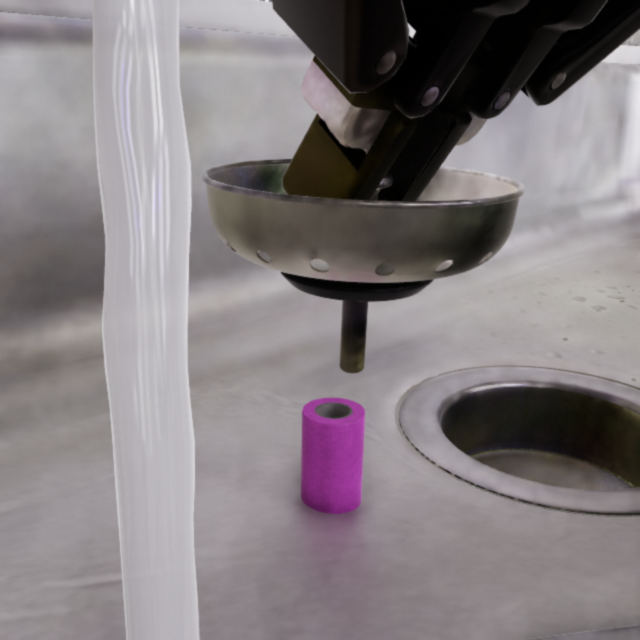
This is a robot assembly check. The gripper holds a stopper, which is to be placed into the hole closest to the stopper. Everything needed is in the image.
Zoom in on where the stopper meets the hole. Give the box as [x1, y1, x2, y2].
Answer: [240, 230, 450, 440]
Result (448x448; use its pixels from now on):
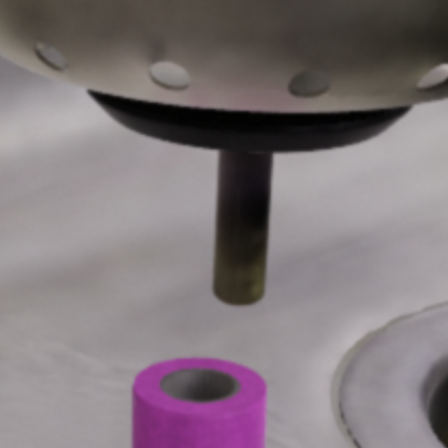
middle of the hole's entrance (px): [200, 385]
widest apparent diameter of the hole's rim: 70 px
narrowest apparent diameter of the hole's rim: 30 px

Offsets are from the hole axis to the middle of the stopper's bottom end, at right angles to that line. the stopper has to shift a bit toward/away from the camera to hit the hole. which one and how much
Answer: toward, 4.6 mm
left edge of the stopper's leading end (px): [211, 298]

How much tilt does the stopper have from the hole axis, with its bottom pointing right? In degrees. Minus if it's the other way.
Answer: -1
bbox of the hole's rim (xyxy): [164, 370, 235, 400]
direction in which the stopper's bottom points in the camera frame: [-0.03, 0.95, 0.32]
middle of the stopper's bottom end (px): [238, 299]
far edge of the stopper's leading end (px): [238, 289]
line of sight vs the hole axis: 65 deg
